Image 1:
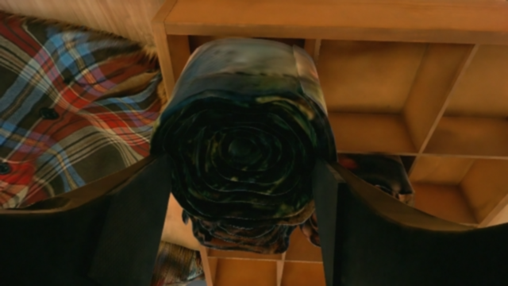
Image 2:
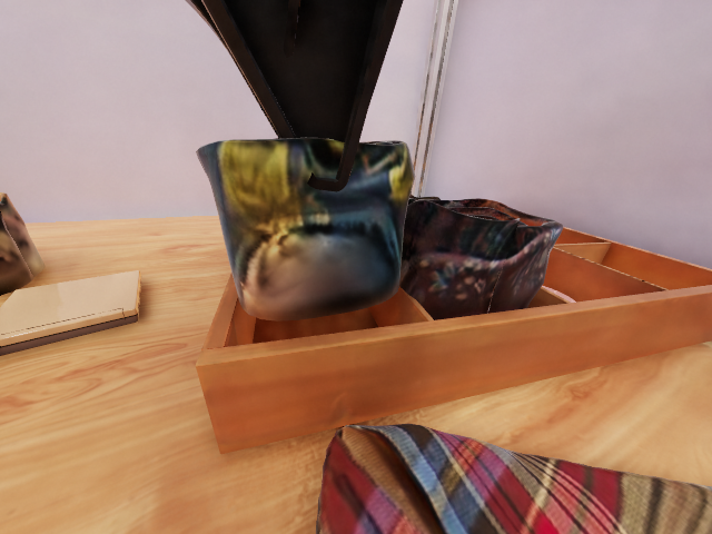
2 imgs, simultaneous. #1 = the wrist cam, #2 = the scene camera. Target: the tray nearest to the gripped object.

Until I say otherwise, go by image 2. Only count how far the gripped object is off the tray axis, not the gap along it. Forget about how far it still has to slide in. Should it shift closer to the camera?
Yes
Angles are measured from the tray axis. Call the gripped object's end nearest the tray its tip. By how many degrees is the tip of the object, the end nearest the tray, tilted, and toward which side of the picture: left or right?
4° to the right
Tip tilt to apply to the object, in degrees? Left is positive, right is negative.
+4°
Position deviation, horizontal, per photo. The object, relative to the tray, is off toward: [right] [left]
Left
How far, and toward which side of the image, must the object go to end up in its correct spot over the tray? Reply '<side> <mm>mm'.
right 2.0mm
